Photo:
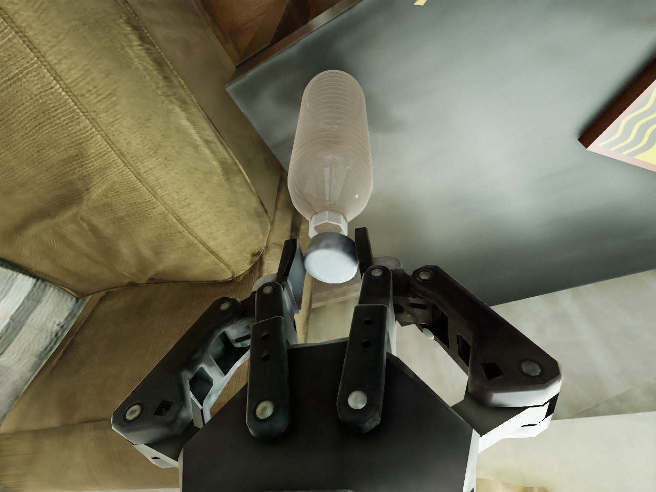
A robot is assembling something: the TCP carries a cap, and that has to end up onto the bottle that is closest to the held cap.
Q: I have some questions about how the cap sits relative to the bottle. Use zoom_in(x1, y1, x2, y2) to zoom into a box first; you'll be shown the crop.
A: zoom_in(290, 180, 390, 280)
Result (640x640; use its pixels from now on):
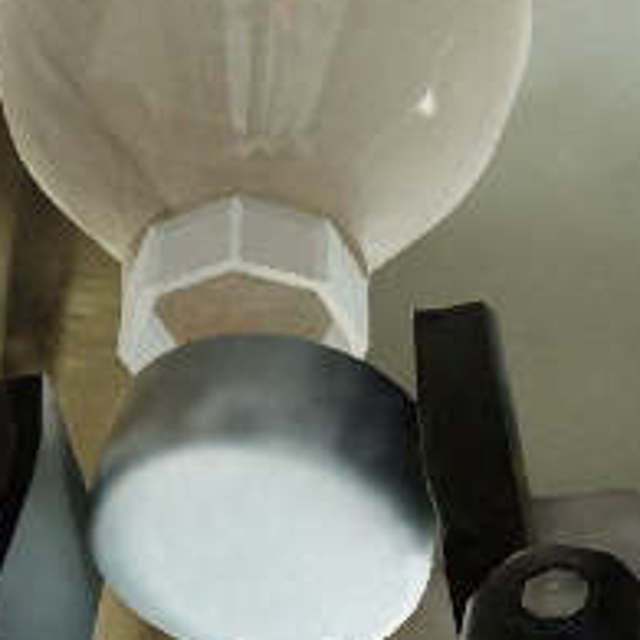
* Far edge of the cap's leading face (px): [273, 562]
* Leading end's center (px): [277, 453]
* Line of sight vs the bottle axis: 45°
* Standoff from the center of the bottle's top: 20 mm
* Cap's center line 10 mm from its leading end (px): [257, 536]
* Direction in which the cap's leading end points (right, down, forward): [0.19, -0.70, 0.69]
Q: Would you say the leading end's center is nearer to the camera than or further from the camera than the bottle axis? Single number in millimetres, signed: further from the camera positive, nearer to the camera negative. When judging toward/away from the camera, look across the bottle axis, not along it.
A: -7
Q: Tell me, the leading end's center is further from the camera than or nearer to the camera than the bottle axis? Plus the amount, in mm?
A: 7 mm nearer
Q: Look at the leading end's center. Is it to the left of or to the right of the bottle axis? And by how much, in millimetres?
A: 3 mm right
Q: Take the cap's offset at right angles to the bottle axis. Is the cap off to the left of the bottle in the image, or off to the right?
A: It's off to the right.
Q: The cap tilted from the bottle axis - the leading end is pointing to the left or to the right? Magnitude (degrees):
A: 10° right
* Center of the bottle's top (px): [242, 350]
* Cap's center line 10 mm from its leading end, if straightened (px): [276, 539]
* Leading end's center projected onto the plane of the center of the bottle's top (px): [279, 298]
